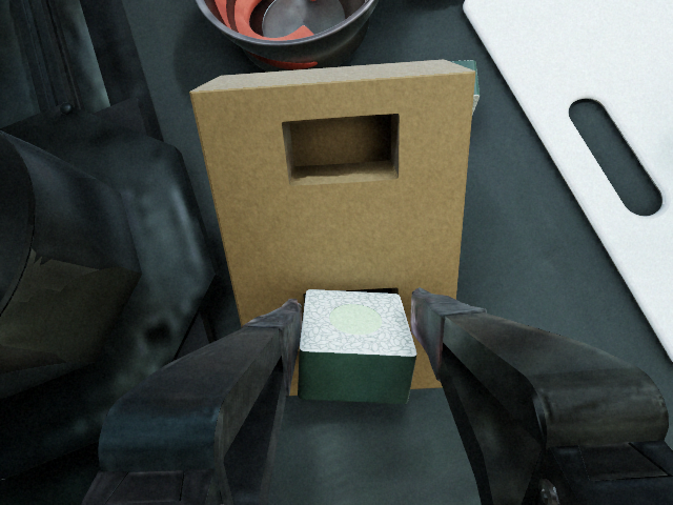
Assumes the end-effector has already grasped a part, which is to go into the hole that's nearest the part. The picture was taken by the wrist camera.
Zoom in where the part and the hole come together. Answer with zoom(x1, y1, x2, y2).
zoom(270, 240, 430, 400)
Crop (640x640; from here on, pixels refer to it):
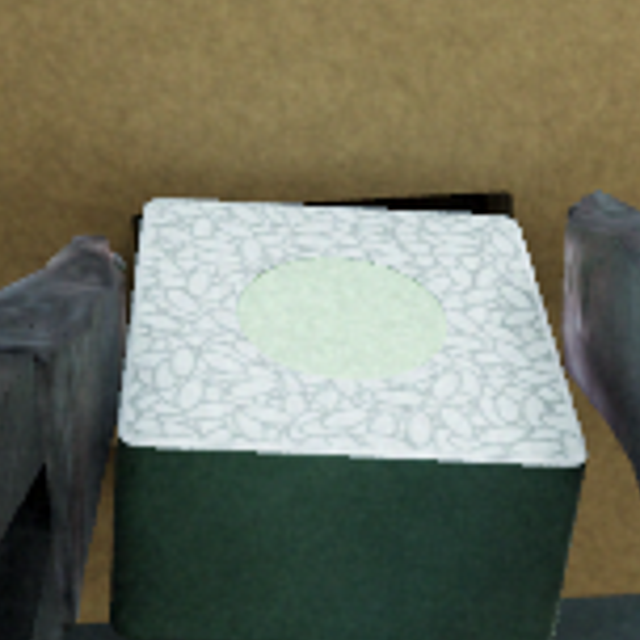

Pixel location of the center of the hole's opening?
(326, 291)

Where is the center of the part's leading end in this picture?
(323, 294)

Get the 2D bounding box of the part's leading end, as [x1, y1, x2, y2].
[137, 194, 517, 388]

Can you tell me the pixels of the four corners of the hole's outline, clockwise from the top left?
(130, 213), (512, 190), (511, 365), (152, 385)

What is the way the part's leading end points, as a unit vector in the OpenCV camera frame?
[-0.01, -0.44, 0.90]

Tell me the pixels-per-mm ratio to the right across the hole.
9.8

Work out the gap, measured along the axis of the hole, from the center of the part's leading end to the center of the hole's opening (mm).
3 mm

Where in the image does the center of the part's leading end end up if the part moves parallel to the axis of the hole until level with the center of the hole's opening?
(322, 279)

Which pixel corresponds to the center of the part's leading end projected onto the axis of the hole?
(327, 306)

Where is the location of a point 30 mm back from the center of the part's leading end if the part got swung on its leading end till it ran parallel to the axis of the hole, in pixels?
(336, 510)

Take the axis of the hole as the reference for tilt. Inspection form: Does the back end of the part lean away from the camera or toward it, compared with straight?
The back end leans 3° toward the camera.

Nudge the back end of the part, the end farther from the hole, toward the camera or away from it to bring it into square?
Away from it

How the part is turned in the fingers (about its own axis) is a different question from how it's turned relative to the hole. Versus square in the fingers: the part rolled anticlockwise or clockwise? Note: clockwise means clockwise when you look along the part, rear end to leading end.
Clockwise

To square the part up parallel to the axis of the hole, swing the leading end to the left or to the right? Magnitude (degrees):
0 deg

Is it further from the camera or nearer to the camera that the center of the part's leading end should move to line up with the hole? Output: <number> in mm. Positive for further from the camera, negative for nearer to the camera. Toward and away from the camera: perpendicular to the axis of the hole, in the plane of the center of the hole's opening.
2

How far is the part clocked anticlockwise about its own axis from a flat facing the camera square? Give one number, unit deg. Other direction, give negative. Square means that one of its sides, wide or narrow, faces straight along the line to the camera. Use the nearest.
-8

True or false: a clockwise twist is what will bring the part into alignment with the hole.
False

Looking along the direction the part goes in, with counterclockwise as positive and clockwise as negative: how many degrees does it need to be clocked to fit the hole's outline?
8°
